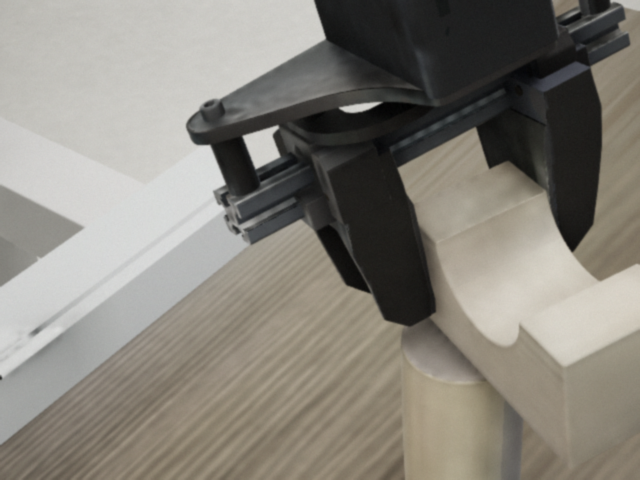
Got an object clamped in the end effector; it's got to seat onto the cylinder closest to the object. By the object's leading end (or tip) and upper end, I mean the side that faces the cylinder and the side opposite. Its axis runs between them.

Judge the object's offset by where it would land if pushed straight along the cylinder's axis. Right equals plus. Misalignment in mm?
17.4 mm

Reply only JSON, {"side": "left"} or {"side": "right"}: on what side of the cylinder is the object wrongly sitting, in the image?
{"side": "right"}

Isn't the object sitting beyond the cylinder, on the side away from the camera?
No

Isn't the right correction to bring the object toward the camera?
No

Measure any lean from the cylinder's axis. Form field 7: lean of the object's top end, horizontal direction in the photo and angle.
Left, 5.5°
